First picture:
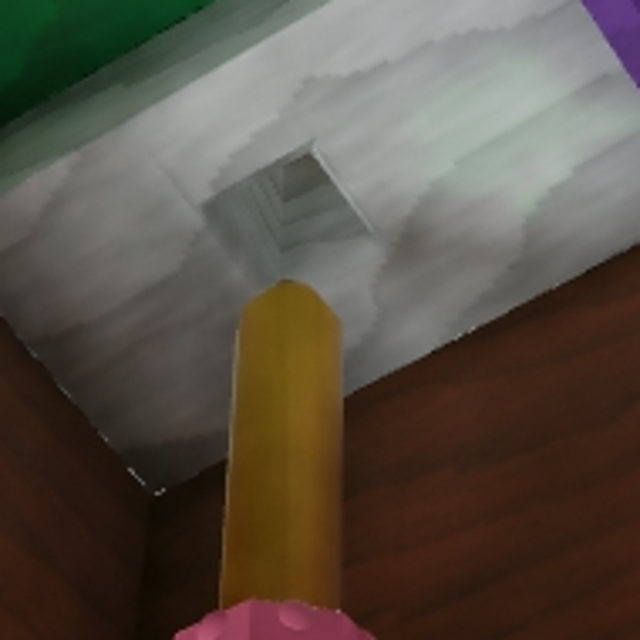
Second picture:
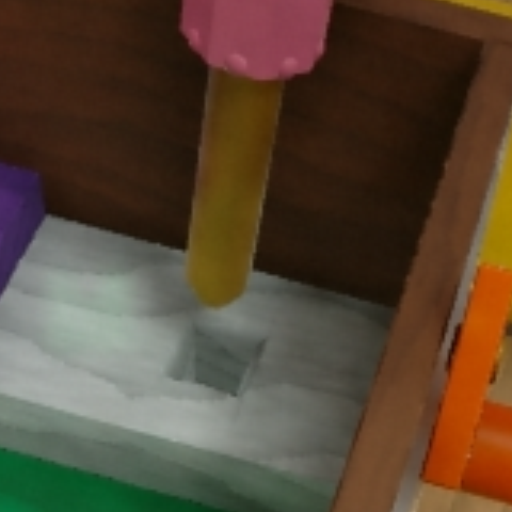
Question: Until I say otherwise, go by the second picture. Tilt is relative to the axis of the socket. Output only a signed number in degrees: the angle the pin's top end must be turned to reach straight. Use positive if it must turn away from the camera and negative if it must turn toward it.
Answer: -5
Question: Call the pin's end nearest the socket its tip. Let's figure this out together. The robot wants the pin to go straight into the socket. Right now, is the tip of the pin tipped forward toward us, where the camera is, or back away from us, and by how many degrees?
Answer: Forward toward us, 5 degrees.
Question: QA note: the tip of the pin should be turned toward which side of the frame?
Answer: Right
